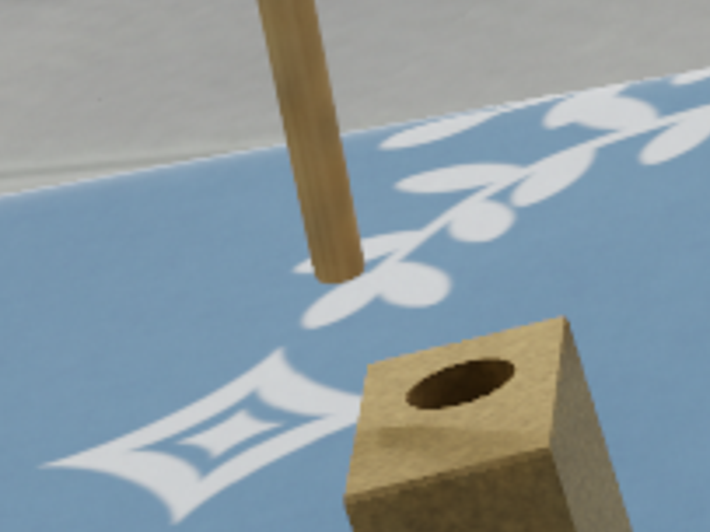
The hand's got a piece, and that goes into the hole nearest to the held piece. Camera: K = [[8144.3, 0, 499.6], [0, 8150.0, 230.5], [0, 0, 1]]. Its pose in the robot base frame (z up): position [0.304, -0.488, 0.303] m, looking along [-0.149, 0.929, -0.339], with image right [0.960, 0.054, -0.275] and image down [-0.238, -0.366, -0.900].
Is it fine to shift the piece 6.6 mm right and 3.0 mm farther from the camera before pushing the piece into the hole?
No. Tilt the piece's upper end 6 deg left and 3 deg closer to the camera, pivoting on its bottom. Then make that move, and slide it straight in.
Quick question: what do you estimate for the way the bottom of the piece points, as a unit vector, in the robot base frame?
[-0.09, -0.07, -0.99]
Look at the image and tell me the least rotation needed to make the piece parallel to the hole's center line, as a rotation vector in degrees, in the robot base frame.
[4, -5, 0]
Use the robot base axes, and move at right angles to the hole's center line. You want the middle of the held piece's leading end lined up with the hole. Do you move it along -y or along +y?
+y
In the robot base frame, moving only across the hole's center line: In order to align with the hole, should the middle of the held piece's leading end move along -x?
no
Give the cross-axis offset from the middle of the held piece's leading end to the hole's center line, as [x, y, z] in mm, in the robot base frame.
[6.0, 4.1, 0.0]
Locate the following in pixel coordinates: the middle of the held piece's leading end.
[341, 277]
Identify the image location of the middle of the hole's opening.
[460, 383]
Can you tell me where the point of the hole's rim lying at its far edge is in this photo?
[454, 364]
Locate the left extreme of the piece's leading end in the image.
[315, 283]
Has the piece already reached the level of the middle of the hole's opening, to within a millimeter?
no
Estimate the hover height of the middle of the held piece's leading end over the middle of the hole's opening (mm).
12.8 mm
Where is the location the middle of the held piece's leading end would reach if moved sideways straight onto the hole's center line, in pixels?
[416, 241]
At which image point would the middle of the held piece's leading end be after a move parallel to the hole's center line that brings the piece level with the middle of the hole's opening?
[386, 421]
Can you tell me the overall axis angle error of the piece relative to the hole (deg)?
7 deg
